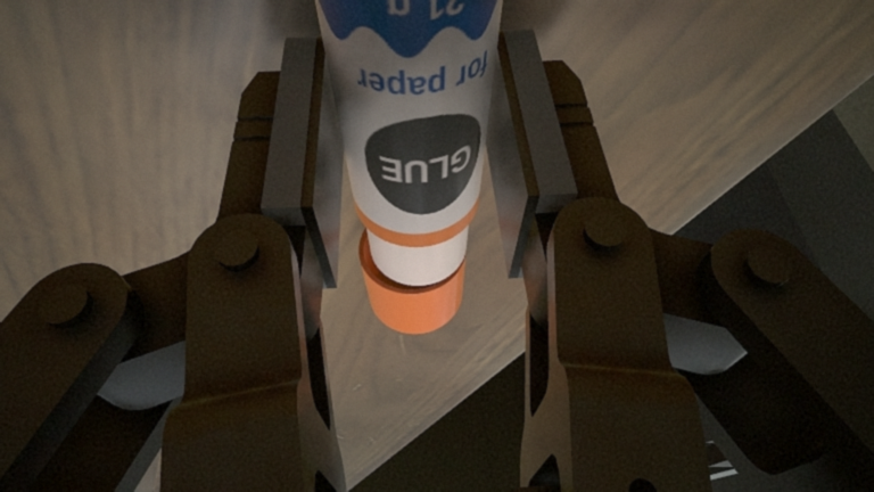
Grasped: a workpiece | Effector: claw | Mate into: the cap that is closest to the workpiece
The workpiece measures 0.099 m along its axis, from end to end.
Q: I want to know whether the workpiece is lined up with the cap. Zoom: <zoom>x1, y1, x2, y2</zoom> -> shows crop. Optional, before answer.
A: <zoom>240, 0, 710, 470</zoom>
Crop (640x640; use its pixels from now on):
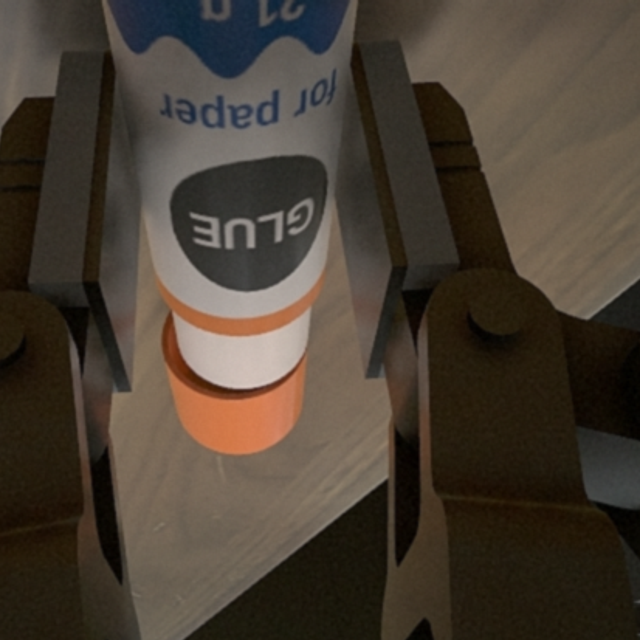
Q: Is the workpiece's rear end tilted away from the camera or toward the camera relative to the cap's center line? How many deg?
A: Toward, 1°
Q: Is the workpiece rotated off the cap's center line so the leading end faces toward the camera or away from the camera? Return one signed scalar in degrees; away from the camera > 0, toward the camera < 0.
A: +1
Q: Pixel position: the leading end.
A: (242, 331)
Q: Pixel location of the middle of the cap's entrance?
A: (234, 335)
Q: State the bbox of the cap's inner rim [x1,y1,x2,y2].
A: [169, 283, 300, 392]
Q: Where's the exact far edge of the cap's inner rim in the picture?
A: (231, 282)
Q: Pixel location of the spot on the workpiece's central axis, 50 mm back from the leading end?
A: (235, 127)
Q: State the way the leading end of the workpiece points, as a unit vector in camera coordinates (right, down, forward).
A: [-0.01, 0.54, 0.84]
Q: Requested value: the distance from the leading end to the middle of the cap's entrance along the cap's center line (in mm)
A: 1.6 mm
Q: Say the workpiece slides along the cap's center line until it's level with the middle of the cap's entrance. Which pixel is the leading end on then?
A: (243, 335)
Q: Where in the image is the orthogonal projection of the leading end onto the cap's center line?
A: (234, 330)
